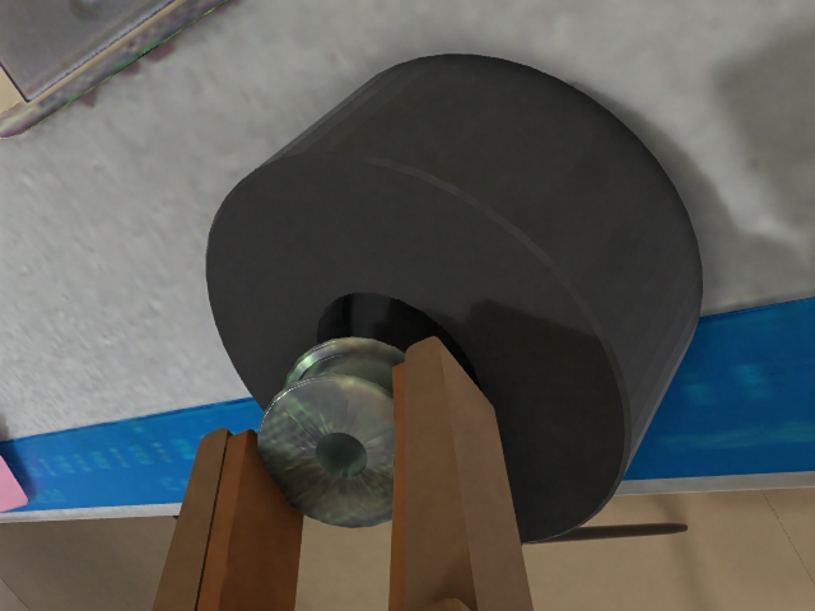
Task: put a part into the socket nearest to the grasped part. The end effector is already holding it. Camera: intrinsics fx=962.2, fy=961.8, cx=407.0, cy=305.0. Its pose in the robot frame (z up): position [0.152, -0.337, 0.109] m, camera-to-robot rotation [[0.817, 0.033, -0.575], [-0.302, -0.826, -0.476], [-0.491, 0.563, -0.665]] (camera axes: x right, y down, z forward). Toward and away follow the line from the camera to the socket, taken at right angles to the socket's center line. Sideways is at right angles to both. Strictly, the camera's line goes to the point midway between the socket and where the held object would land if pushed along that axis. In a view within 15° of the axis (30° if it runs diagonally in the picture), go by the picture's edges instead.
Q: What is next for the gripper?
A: Swing the part's rear end 8° left and 23° farther from the camera, pivoting on its leading end. Then guide it straight in.

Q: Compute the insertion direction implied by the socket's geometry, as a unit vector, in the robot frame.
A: [0.00, 0.00, -1.00]

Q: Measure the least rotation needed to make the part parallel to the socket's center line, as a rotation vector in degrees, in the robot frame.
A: [9, -23, 0]

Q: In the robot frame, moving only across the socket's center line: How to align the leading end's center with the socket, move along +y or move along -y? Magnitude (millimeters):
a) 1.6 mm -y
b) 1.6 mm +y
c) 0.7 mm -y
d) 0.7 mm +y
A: c

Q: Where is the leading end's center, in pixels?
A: [361, 409]

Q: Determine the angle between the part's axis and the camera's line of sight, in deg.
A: 33°

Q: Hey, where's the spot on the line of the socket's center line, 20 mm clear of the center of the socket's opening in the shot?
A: [312, 473]

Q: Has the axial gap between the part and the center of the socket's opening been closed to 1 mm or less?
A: No

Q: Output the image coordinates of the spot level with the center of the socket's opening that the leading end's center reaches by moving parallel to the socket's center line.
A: [396, 367]
